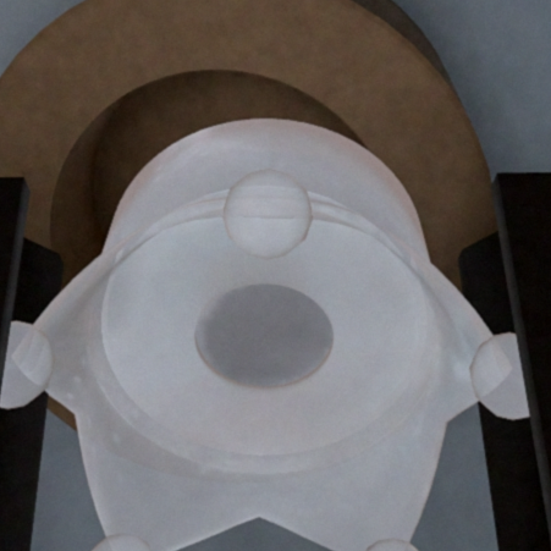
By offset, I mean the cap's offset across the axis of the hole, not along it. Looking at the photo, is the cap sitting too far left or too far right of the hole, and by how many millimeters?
Too far right, 6.2 mm
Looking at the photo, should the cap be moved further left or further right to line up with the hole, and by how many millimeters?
Further left, 6.2 mm
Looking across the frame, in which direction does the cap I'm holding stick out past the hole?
To the right.
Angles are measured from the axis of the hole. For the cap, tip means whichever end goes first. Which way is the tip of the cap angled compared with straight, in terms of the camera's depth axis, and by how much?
Toward the camera, 10°
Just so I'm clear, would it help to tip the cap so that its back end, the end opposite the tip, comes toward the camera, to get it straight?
Yes
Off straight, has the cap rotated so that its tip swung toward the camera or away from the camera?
Toward the camera
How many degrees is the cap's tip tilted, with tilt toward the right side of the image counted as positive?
-9°
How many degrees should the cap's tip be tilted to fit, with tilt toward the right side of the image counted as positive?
9°
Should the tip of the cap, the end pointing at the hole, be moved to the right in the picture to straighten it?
Yes
